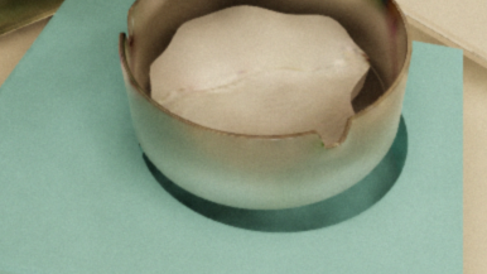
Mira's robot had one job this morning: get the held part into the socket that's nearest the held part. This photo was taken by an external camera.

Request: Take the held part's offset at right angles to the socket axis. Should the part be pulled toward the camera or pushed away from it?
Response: pulled

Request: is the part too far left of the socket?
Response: yes

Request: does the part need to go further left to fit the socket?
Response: no

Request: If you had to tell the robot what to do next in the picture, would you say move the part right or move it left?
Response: I'd say move it right.

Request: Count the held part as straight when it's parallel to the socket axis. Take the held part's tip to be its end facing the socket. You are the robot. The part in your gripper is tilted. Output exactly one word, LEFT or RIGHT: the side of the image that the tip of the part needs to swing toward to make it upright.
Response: LEFT

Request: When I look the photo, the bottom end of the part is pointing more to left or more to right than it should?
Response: right

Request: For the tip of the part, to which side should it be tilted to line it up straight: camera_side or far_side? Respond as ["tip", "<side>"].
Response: ["tip", "camera_side"]

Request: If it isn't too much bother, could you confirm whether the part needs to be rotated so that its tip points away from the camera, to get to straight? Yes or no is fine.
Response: No

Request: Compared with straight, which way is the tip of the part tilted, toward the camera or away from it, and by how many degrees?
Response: Away from the camera, 3°
